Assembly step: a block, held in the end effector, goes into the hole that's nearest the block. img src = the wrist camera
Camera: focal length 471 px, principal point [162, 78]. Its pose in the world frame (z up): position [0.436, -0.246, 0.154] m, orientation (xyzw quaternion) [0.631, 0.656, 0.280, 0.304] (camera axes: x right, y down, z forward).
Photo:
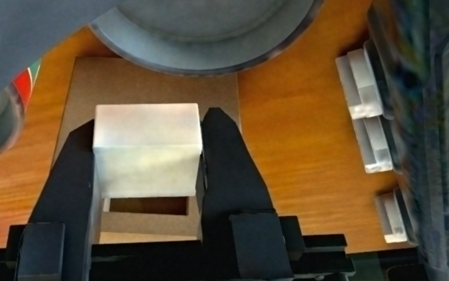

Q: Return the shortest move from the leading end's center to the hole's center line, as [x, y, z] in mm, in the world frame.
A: [0.0, -0.7, -5.5]

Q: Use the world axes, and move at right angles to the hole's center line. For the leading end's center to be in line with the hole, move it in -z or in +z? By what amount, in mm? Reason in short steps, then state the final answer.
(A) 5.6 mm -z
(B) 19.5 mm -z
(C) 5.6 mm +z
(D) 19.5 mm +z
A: Move right ≈ -0.2 mm, along [0.00, 1.00, -0.08]
Move away from the camera ≈ 5.6 mm, along [0.00, -0.08, -1.00]
z: -0.2 × -0.08 + 5.6 × -1.0 = -5.6 mm
=> A

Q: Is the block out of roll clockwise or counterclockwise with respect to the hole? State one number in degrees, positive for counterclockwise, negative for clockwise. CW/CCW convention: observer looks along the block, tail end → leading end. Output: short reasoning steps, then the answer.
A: Across its leading end, its midline runs from [101, 177] to [193, 175]
Matched to the hole, that would run from [102, 174] to [193, 178]
So it's rolled about 5° counterclockwise
=> 5

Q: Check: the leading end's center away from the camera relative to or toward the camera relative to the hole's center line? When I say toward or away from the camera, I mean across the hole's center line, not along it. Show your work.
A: Leading end at [147, 176], hole at [147, 193]
Gap along the axis ≈ 22.5 mm
Pushed straight in, it lands at [148, 207]
Its miss has a component of 13.8 px toward the camera
Scale that way ≈ 2.47 px/mm
Offset = 13.8 / 2.47 = 5.6 mm
=> Toward

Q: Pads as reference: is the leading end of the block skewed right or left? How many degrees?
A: 0 degrees

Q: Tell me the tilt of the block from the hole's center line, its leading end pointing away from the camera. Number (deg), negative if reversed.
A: -1

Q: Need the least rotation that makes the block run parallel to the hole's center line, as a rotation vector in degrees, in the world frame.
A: [0, 1, 0]

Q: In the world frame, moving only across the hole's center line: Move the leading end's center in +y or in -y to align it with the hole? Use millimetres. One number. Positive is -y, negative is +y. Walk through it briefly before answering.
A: Move right ≈ -0.2 mm, along [0.00, 1.00, -0.08]
Move away from the camera ≈ 5.6 mm, along [0.00, -0.08, -1.00]
y: -0.2 × 1.0 + 5.6 × -0.08 = -0.6 mm
=> 0.6
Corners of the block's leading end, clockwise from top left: [102, 157], [191, 156], [195, 196], [100, 198]
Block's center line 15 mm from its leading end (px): [147, 151]
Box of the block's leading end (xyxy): [100, 156, 195, 198]
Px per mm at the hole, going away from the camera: 2.4
